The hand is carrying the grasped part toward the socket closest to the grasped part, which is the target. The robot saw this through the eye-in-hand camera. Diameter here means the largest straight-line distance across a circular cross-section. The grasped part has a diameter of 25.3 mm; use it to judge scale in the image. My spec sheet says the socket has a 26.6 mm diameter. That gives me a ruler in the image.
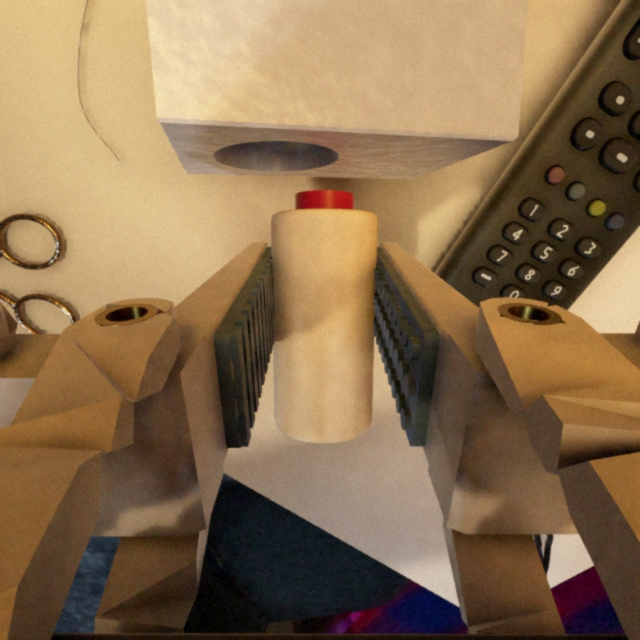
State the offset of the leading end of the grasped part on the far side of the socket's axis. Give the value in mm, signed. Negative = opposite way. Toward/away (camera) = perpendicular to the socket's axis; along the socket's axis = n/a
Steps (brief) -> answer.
Leading end at (324, 195), socket at (277, 158)
Gap along the axis ≈ 6.8 mm
Pushed straight in, it lands at (323, 164)
Its miss has a component of 6.7 px away from the camera
Scale that way ≈ 1.03 px/mm
Offset = 6.7 / 1.03 = 6.5 mm
Answer: 6.5
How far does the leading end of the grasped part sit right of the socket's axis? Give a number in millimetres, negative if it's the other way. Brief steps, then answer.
Leading end at (324, 195), socket at (277, 158)
Gap along the axis ≈ 6.8 mm
Pushed straight in, it lands at (323, 164)
Its miss has a component of 46.2 px right
Scale that way ≈ 4.46 px/mm
Offset = 46.2 / 4.46 = 10.4 mm
Answer: 10.4
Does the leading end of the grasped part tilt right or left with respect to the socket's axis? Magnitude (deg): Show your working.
Leading end at (324, 195)
50 mm back along its center line: (323, 396)
If it were straight, that would be at (327, 394)
The difference has a component of 4.8 px left
At about 3.84 px/mm, that's 4.8 / 3.84 = 1.2 mm
Its back end leans asin(1.2 / 50) = 1° that way, so its leading end points right
Answer: Right, 1 deg
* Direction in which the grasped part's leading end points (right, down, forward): [0.00, -0.99, -0.17]
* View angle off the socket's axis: 77 deg
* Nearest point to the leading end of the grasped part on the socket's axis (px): (278, 191)
